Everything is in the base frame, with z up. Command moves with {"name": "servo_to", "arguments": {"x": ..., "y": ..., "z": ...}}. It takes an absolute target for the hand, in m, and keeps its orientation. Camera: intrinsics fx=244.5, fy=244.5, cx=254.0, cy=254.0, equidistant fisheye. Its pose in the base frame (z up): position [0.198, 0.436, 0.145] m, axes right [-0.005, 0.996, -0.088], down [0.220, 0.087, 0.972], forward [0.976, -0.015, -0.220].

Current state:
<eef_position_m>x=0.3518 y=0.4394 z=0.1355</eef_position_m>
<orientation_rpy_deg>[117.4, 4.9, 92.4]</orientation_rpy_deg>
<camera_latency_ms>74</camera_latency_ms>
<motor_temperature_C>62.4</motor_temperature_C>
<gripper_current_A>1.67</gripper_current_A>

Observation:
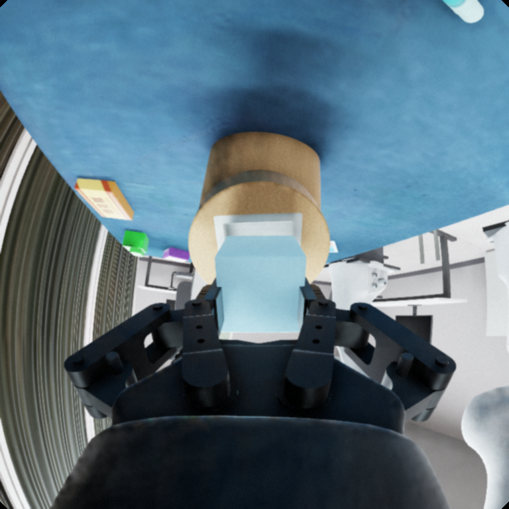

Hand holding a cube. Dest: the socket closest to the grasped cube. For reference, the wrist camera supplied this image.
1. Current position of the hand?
x=0.3518 y=0.4394 z=0.1355

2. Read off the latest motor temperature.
62.4 C

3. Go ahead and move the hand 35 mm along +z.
{"name": "servo_to", "arguments": {"x": 0.3518, "y": 0.4394, "z": 0.1705}}

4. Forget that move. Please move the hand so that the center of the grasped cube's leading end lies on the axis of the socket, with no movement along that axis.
{"name": "servo_to", "arguments": {"x": 0.3454, "y": 0.4377, "z": 0.1295}}
